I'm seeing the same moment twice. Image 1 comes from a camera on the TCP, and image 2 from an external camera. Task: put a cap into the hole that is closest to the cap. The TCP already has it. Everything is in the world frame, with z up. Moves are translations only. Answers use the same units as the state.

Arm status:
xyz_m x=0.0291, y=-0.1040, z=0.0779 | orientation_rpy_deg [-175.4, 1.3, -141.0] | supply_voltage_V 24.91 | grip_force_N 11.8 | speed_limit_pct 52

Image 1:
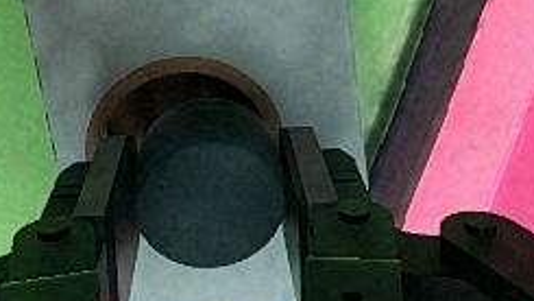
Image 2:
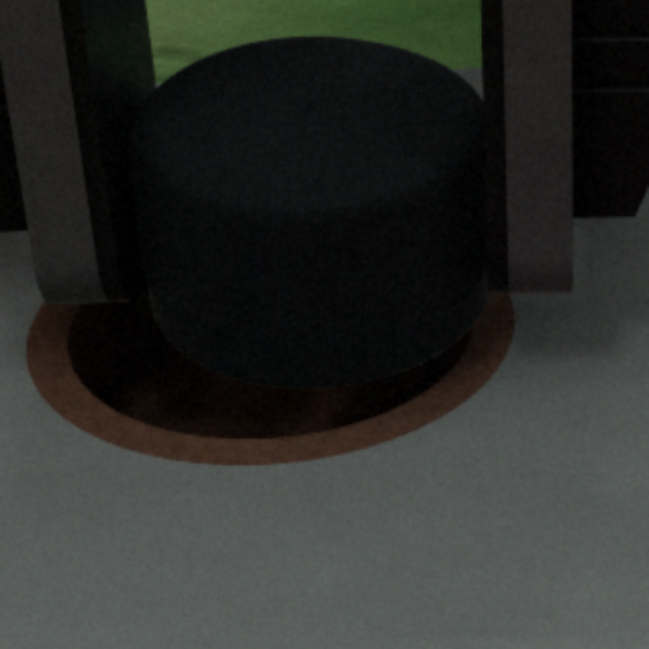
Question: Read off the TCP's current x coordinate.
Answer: 0.0291
